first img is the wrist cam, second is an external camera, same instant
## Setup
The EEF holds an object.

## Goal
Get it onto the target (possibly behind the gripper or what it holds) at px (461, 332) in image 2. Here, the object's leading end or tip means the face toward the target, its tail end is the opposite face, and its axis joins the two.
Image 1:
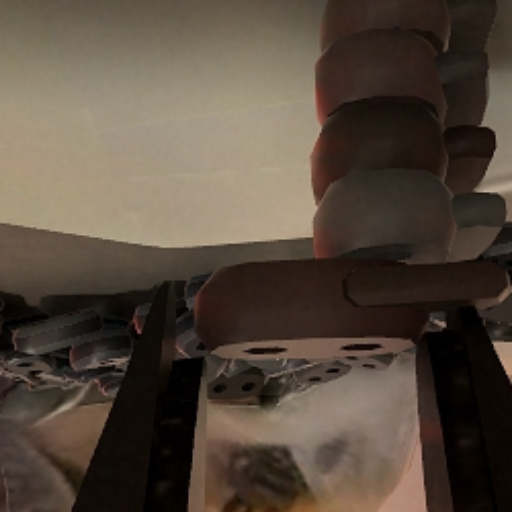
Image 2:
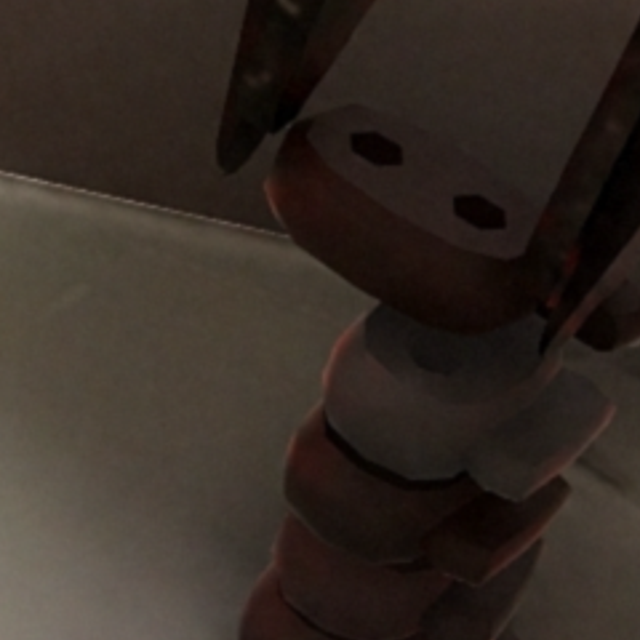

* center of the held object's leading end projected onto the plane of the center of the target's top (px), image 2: (391, 264)
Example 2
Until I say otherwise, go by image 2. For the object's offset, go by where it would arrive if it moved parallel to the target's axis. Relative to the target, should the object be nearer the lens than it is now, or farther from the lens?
Nearer
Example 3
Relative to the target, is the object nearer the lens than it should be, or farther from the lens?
Farther
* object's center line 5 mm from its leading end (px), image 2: (417, 204)
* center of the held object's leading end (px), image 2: (394, 257)
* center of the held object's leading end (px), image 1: (311, 273)
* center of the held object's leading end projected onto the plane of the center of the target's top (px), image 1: (310, 266)
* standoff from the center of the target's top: 0.7 mm
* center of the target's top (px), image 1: (385, 268)
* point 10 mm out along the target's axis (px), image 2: (512, 226)
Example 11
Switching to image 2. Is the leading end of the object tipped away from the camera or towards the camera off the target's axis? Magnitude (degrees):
0°
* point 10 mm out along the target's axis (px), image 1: (394, 370)
